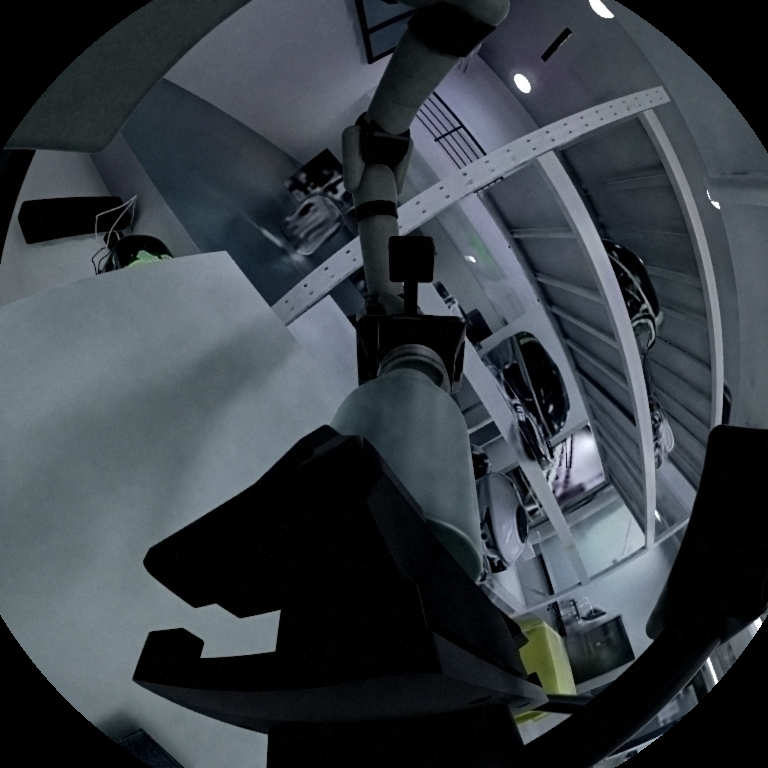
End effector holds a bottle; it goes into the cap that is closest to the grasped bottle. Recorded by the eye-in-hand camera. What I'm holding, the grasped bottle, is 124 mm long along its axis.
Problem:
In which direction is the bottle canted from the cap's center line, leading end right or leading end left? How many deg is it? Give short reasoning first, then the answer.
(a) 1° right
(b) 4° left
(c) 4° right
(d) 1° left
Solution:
Leading end at x=406, y=397
50 mm back along its center line: x=398, y=444
If it were straight, that would be at x=405, y=441
The difference has a component of 6.6 px left
At about 1.95 px/mm, that's 6.6 / 1.95 = 3.4 mm
Its back end leans asin(3.4 / 50) = 4° that way, so its leading end points right
=> c

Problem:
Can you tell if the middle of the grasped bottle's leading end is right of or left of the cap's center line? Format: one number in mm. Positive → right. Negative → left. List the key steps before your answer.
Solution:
Leading end at x=406, y=397, cap at x=412, y=392
Gap along the axis ≈ 5.1 mm
Pushed straight in, it lands at x=406, y=394
Its miss has a component of 6.3 px left
Scale that way ≈ 1.5 px/mm
Offset = 6.3 / 1.5 = 4.2 mm
=> -4.2

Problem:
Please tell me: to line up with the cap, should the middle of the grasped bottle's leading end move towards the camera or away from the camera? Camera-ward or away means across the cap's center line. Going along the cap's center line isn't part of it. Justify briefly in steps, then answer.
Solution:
Leading end at x=406, y=397, cap at x=412, y=392
Gap along the axis ≈ 5.1 mm
Pushed straight in, it lands at x=406, y=394
Its miss has a component of 2.3 px away from the camera
Scale that way ≈ 1.35 px/mm
Offset = 2.3 / 1.35 = 1.7 mm
=> towards

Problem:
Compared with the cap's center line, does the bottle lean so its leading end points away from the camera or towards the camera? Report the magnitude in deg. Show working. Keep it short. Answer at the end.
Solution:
If it were straight, the bottle would be seen about 26° from end-on
It's seen about 29° from end-on
Its back end leans 29 - 26 = 3° away from the camera, so its leading end points towards the camera
=> 3° towards

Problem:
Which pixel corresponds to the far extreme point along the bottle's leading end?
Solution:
x=406, y=424

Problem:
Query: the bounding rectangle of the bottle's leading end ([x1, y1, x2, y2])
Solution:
[374, 368, 438, 424]

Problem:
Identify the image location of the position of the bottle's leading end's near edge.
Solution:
x=405, y=368

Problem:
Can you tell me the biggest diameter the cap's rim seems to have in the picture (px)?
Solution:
70

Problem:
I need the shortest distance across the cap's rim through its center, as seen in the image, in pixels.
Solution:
63

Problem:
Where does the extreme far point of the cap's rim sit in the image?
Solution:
x=412, y=422

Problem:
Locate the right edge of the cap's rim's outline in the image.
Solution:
x=447, y=392

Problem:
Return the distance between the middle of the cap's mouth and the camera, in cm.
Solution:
20.6 cm

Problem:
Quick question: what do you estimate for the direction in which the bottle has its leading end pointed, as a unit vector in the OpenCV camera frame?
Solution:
[0.14, -0.44, 0.89]
